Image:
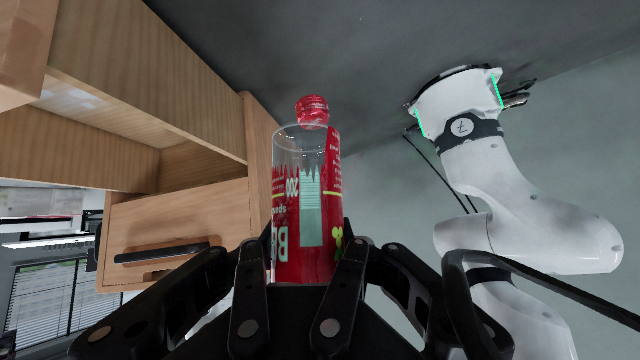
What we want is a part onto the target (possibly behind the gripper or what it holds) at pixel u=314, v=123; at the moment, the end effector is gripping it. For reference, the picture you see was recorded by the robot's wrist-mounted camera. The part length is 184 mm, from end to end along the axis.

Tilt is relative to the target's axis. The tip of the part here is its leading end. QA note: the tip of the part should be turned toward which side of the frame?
Left
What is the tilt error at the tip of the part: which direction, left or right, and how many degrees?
Right, 6°
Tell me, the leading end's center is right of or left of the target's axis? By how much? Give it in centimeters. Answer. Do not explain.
left, 0.8 cm
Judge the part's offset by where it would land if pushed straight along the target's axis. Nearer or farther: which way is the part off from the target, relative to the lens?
Nearer
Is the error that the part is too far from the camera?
No
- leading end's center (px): (306, 134)
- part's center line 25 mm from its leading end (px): (306, 164)
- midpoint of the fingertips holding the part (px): (309, 226)
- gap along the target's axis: 1.1 cm
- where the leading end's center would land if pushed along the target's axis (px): (304, 122)
